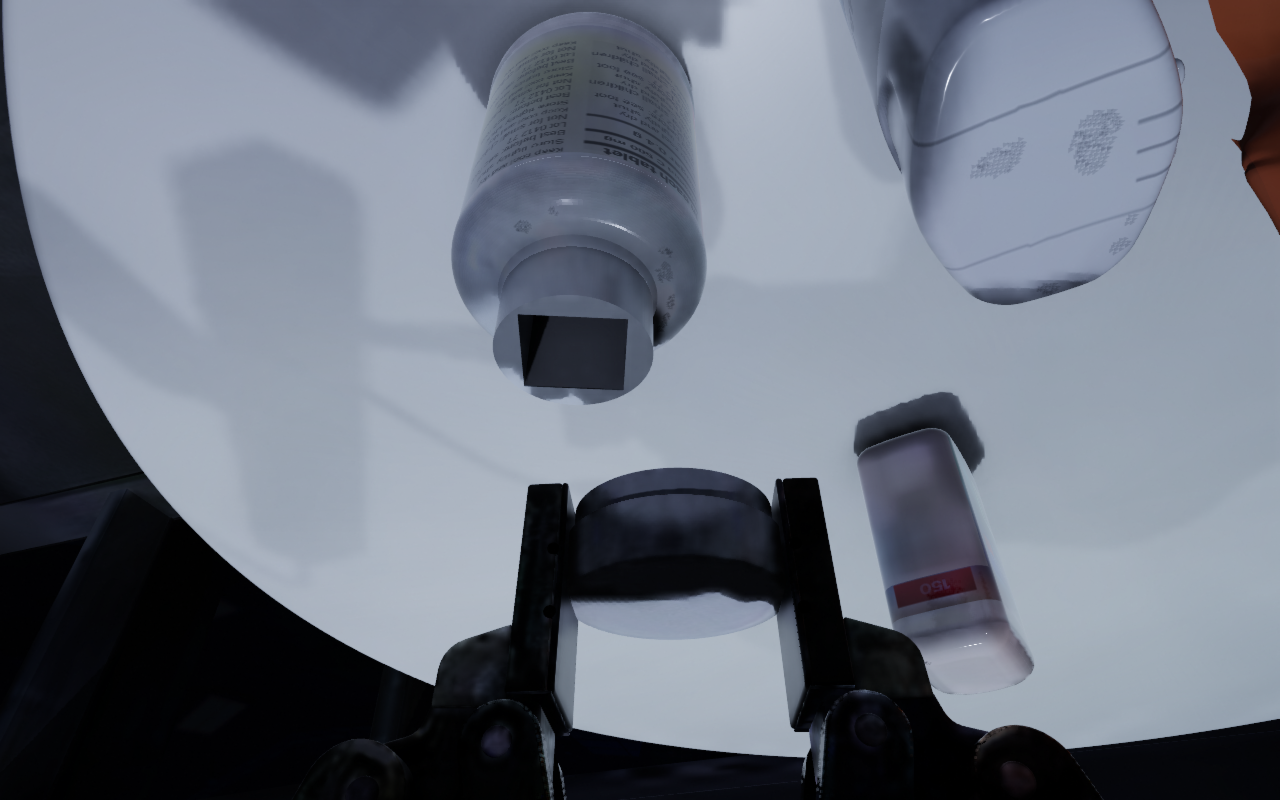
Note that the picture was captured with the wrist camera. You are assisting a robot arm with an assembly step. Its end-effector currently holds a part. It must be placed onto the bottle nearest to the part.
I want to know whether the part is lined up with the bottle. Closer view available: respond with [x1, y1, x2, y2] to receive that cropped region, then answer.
[450, 70, 1050, 670]
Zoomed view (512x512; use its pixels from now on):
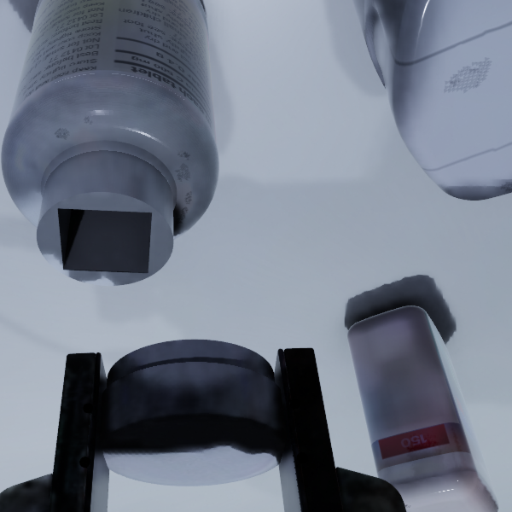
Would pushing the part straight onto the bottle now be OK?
No. Tilt the part's rear end 3° closer to the camera, pivoting on its leading end. Move the part 2.0 cm left and 1.1 cm closer to the camera. Then slide it straight on.
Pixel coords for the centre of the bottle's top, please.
[105, 242]
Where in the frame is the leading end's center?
[190, 382]
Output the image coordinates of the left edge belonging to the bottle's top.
[36, 241]
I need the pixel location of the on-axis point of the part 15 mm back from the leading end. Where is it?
[192, 447]
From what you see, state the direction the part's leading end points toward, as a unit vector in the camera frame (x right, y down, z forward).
[-0.01, -0.81, 0.59]
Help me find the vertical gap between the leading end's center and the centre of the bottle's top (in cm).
3.1 cm
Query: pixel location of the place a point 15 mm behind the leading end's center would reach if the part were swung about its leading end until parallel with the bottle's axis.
[192, 446]
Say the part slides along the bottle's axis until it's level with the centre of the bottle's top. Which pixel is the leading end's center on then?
[187, 275]
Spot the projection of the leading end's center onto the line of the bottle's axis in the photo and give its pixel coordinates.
[96, 351]
